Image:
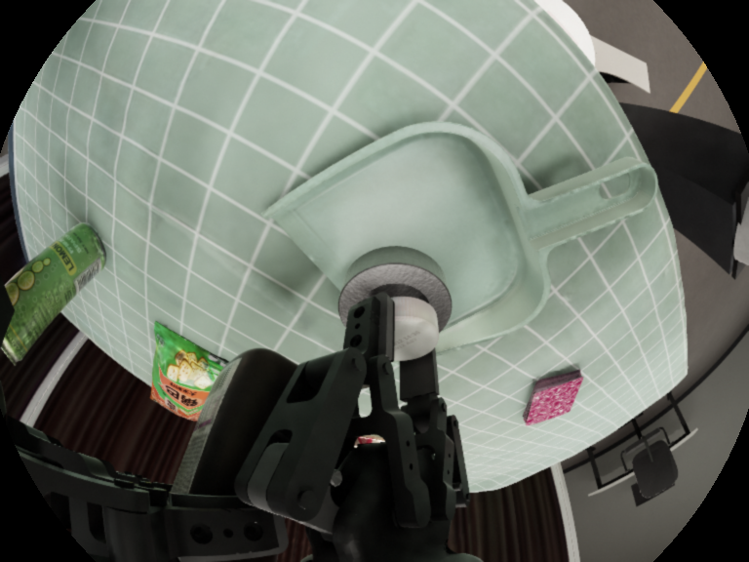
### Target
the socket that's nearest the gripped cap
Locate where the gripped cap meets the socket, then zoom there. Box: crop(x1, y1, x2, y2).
crop(350, 190, 520, 360)
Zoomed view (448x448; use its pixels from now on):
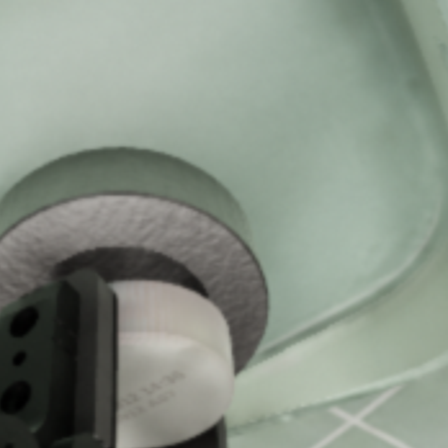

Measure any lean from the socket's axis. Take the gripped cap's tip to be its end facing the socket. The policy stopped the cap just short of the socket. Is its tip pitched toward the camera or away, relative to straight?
Its tip is pitched toward the camera.

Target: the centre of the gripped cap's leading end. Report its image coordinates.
(134, 343)

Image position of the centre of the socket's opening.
(118, 322)

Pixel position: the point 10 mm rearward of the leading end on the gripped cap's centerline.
(135, 380)

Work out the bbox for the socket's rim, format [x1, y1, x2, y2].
[25, 246, 212, 386]

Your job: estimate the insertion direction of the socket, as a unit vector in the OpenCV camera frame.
[0.05, -0.57, 0.82]

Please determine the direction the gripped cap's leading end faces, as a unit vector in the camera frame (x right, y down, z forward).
[0.04, -0.69, 0.72]

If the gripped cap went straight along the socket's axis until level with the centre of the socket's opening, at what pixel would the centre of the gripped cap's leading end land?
(134, 321)

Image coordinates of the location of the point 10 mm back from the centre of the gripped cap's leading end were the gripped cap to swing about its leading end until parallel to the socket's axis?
(135, 376)
